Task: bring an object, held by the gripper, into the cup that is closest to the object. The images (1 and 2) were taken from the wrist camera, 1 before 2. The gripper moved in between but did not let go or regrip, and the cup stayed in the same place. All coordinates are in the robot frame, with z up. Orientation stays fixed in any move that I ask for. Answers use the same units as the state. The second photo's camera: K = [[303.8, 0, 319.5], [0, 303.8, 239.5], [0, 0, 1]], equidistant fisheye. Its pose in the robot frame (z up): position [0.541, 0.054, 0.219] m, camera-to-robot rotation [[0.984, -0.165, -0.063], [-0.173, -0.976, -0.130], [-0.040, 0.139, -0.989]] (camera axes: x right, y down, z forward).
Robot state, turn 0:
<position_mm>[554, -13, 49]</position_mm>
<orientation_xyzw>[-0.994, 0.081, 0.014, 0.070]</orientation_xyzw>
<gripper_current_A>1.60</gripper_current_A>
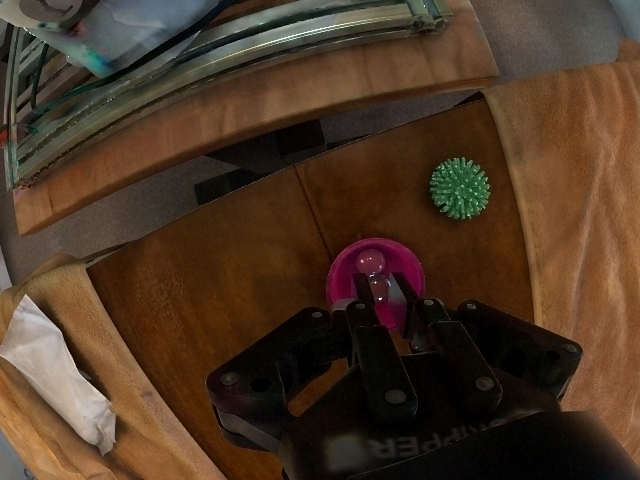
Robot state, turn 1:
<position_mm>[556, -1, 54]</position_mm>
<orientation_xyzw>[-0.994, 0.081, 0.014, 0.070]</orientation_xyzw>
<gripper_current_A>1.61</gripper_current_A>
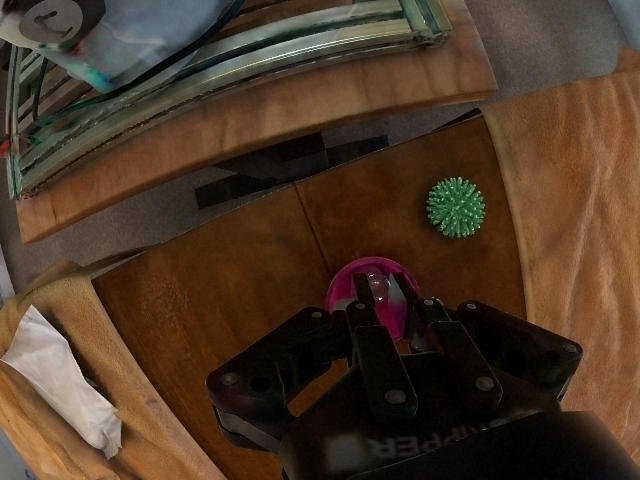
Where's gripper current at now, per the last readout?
1.61 A
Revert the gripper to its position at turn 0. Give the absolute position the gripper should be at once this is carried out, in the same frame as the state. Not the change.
[554, -13, 49]
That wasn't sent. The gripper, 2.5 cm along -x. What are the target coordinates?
[531, -1, 54]
